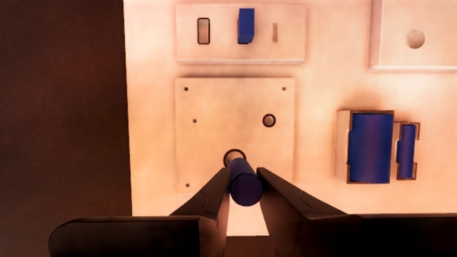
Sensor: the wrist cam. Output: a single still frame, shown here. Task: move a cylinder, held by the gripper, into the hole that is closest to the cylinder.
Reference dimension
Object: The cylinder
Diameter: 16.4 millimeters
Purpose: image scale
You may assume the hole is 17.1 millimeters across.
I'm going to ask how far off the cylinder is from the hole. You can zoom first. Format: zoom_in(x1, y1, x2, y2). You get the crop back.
zoom_in(180, 120, 280, 220)
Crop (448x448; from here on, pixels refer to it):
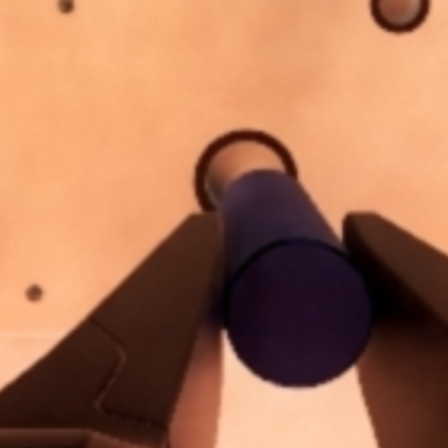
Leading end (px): (265, 217)
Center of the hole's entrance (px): (246, 181)
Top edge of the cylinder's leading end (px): (265, 168)
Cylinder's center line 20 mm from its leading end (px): (275, 247)
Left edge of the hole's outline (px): (205, 181)
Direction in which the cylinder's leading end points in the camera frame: [-0.02, 0.00, 1.00]
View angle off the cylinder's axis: 13 degrees
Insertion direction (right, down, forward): [-0.01, -0.07, 1.00]
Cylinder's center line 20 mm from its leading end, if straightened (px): (274, 257)
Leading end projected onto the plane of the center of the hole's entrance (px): (253, 168)

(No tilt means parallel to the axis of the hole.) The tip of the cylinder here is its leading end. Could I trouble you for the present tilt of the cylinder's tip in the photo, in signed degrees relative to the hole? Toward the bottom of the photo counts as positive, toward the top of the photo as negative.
+4°

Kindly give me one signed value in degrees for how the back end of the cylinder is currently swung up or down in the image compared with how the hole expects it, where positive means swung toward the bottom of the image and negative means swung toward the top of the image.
-4°

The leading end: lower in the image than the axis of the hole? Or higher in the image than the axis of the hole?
Higher

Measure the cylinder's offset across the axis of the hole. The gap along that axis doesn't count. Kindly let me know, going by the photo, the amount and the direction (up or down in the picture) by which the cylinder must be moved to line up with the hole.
Down, 3 mm
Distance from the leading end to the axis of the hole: 3 mm
